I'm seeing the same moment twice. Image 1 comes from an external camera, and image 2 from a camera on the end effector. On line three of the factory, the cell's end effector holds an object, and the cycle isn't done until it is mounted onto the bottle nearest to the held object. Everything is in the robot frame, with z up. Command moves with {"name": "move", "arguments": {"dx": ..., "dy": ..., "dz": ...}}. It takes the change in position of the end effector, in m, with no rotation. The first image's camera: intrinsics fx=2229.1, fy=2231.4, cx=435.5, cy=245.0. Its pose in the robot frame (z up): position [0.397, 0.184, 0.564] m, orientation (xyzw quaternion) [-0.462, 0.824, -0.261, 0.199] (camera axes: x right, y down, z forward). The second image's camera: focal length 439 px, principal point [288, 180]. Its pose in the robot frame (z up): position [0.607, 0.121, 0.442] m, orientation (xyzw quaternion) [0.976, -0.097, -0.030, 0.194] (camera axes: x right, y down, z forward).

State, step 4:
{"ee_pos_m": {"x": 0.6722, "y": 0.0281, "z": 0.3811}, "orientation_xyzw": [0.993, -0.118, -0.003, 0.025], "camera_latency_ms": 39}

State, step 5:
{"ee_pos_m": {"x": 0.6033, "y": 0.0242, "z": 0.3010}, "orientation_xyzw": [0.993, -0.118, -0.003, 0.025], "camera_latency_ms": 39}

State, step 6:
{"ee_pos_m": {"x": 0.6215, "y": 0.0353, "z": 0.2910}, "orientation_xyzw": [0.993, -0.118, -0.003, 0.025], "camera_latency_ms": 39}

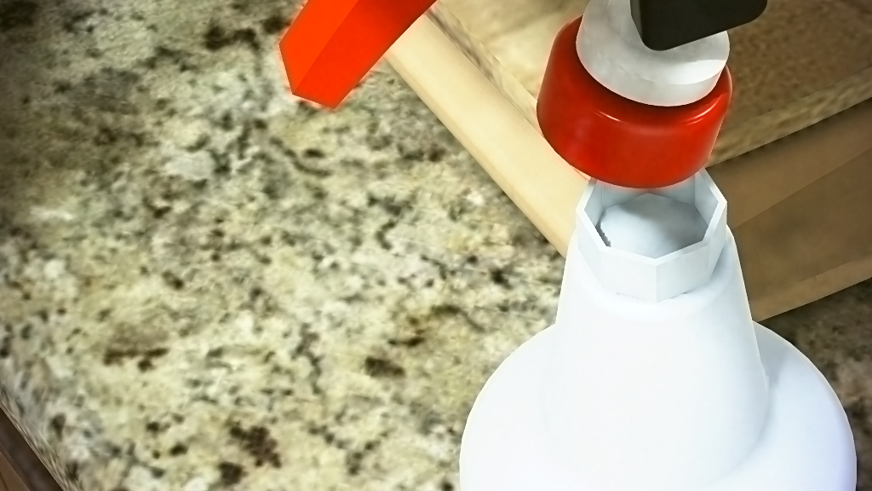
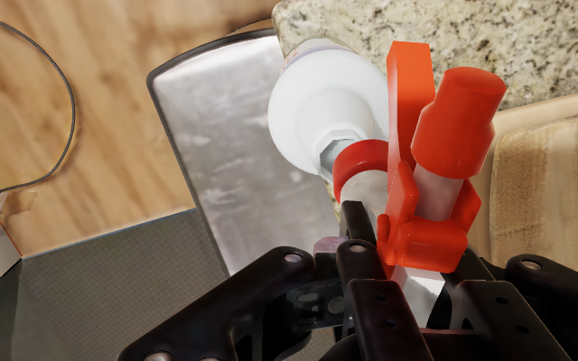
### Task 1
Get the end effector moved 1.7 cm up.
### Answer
{"name": "move", "arguments": {"dx": 0.0000, "dy": 0.0000, "dz": 0.0170}}
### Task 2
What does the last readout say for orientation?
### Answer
[0.993, -0.118, -0.003, 0.025]
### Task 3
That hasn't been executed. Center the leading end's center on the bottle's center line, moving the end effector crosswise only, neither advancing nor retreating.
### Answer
{"name": "move", "arguments": {"dx": -0.0099, "dy": 0.0011, "dz": 0.0000}}
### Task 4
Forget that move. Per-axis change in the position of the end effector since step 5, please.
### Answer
{"x": 0.0182, "y": 0.0111, "z": -0.0100}
